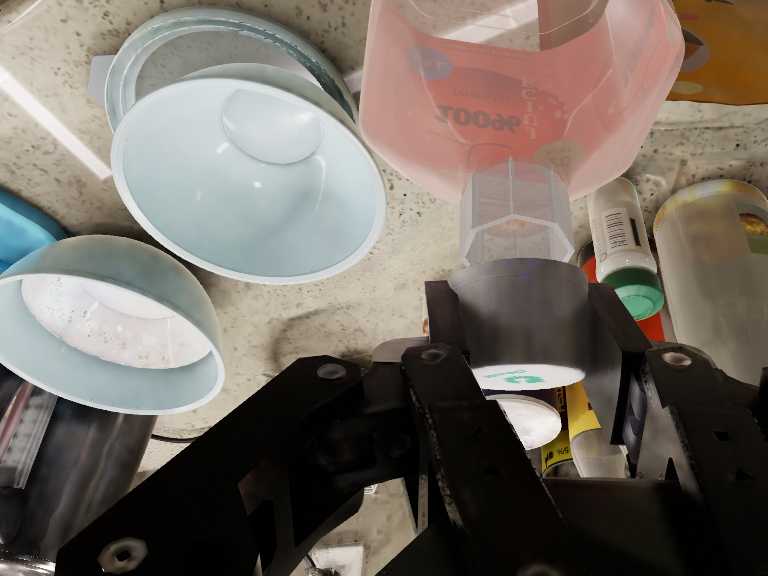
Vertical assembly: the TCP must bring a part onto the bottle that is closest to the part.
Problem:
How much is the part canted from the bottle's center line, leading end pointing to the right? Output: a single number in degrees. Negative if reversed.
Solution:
0
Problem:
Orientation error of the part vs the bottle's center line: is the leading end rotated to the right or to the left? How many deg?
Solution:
0°
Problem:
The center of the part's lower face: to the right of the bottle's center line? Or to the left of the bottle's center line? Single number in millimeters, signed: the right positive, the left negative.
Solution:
0
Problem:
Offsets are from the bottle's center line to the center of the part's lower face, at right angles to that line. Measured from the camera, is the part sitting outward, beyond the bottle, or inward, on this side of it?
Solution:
Outward
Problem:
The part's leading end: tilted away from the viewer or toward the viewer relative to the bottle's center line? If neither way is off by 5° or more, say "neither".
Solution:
toward
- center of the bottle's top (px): (515, 254)
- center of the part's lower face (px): (515, 281)
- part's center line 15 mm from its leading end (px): (518, 343)
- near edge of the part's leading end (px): (515, 257)
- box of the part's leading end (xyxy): [446, 257, 587, 302]
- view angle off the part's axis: 71°
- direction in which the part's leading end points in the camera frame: [0.02, -0.95, 0.32]
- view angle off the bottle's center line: 48°
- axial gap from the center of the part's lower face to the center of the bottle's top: 7 mm
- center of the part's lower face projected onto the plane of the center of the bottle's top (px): (515, 260)
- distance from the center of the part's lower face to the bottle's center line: 2 mm
